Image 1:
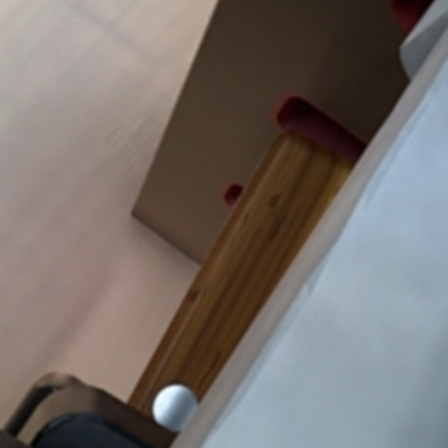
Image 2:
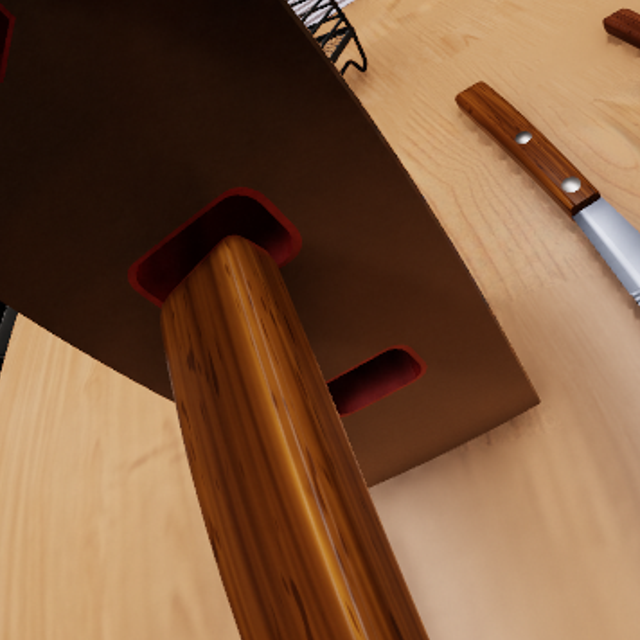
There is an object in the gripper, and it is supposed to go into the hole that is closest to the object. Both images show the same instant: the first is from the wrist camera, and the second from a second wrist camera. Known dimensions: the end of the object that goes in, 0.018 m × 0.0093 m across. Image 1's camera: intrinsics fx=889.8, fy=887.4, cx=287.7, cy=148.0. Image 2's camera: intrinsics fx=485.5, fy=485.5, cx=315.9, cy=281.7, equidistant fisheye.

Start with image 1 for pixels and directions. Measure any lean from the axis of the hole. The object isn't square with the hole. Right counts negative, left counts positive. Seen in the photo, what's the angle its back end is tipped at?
-6°

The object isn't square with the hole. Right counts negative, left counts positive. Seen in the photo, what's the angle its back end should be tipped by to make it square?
6°

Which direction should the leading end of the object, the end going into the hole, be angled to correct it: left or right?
right

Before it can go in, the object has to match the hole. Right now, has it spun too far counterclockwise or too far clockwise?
counterclockwise

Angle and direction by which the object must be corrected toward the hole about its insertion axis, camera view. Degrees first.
7° clockwise

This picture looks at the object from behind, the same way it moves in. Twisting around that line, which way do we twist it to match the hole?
Clockwise.

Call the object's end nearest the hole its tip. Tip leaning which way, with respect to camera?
Toward the camera.
